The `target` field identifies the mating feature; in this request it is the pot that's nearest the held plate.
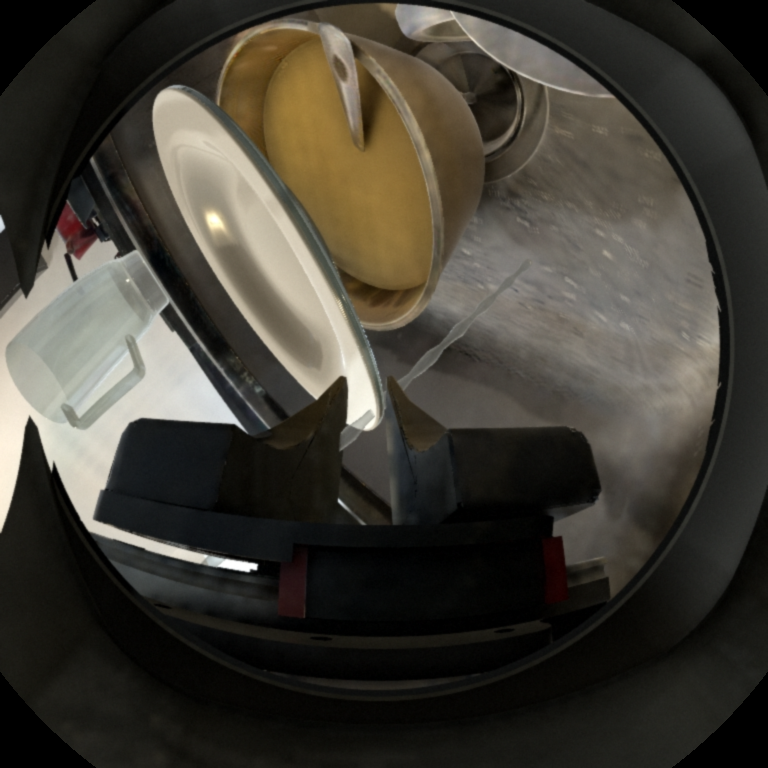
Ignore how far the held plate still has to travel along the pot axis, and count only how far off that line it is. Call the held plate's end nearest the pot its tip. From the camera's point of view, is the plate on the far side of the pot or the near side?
The far side
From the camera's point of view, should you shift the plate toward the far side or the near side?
The near side
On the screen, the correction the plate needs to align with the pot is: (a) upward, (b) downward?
(a) upward
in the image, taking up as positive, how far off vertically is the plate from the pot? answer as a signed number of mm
-26.8 mm
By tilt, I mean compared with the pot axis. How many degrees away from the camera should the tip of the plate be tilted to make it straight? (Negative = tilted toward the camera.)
3°
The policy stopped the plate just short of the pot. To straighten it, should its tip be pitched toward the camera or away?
Its tip should be pitched away from the camera.
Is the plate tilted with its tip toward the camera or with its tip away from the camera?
It's tilted 3° with its tip toward the camera.
